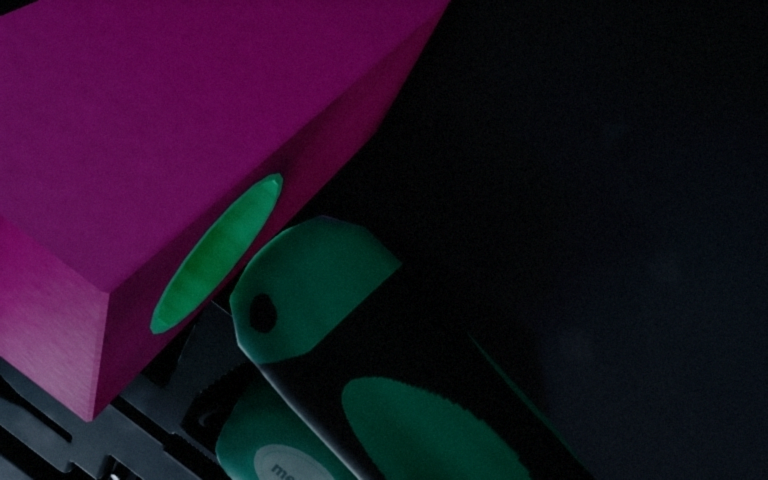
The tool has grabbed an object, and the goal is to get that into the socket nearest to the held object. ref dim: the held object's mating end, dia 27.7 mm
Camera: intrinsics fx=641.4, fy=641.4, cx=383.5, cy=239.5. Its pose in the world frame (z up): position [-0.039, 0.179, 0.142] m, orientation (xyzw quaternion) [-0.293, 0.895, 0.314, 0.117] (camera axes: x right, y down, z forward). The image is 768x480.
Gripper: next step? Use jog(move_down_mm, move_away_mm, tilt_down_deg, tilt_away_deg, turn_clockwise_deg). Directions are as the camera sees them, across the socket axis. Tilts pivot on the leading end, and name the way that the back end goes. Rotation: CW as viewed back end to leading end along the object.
jog(5.1, 2.1, -10, 1, 0)
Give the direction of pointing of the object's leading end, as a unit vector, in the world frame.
[0.99, -0.11, -0.13]
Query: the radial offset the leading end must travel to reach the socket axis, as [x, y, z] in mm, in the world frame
[0.0, 5.0, 2.4]
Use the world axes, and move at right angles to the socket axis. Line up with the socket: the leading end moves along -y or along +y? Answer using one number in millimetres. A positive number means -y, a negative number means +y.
-5
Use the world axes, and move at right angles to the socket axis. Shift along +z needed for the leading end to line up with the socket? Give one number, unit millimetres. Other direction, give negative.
2
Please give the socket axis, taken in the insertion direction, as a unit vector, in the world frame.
[1.00, 0.00, 0.00]
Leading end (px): (269, 249)
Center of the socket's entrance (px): (221, 253)
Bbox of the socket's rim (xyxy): [156, 181, 277, 325]
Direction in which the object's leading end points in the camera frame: [-0.69, -0.72, 0.06]
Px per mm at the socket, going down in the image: 6.3
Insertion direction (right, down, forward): [-0.80, -0.60, 0.03]
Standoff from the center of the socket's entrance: 6 mm
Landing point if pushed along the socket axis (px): (238, 226)
